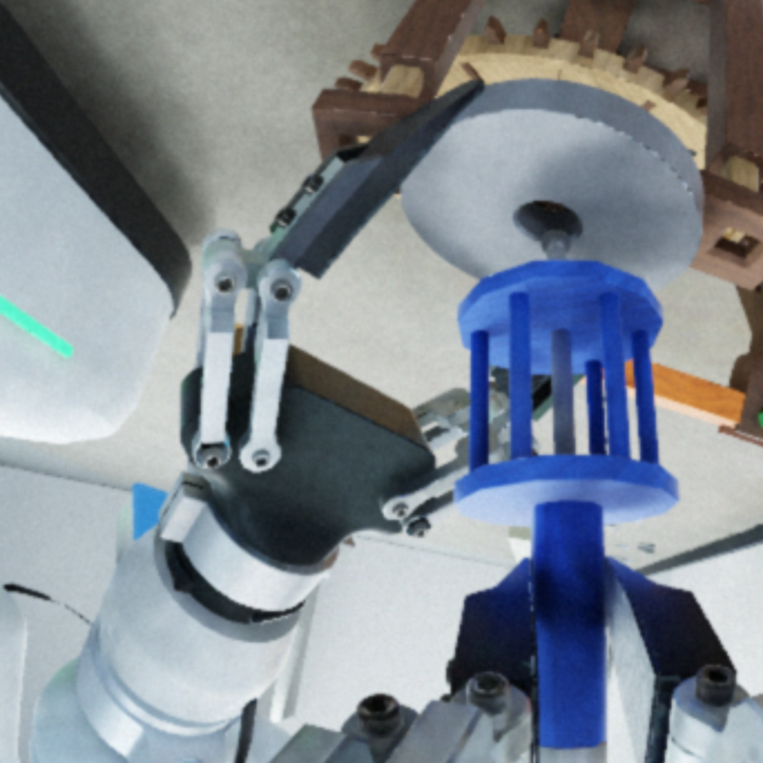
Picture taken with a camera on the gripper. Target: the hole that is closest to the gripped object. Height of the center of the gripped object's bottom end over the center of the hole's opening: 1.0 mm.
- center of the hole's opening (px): (547, 223)
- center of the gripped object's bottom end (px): (555, 232)
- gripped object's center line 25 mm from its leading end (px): (559, 309)
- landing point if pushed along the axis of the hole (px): (556, 229)
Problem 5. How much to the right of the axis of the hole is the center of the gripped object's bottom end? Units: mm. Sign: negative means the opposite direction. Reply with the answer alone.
3
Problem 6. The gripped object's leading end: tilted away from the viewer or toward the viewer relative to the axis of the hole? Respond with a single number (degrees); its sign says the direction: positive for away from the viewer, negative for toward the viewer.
1
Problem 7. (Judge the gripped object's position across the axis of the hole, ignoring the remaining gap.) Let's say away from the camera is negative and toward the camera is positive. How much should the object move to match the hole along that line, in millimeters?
+2 mm
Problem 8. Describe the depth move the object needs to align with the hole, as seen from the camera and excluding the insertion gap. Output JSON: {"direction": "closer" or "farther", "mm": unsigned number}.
{"direction": "closer", "mm": 2}
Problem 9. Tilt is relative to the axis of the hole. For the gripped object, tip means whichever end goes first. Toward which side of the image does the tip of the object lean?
Left
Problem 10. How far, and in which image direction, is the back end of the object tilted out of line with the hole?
12° to the right
